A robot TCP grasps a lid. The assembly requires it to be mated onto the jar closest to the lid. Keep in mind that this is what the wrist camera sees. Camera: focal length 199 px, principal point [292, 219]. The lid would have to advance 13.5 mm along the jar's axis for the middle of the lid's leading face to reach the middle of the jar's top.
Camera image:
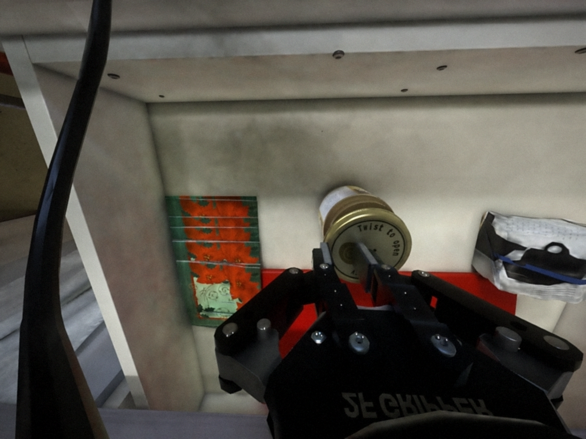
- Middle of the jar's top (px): [364, 237]
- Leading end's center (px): [364, 246]
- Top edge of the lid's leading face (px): [371, 207]
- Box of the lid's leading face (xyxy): [322, 207, 408, 278]
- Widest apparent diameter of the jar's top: 74 px
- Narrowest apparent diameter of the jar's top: 65 px
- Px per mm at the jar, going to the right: 1.1
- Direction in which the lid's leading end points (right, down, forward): [0.03, -0.45, 0.89]
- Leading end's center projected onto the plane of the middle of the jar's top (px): [360, 240]
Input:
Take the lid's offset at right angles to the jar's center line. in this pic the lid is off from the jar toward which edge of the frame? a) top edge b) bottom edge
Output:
b
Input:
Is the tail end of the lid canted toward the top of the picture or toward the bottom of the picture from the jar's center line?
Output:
Down
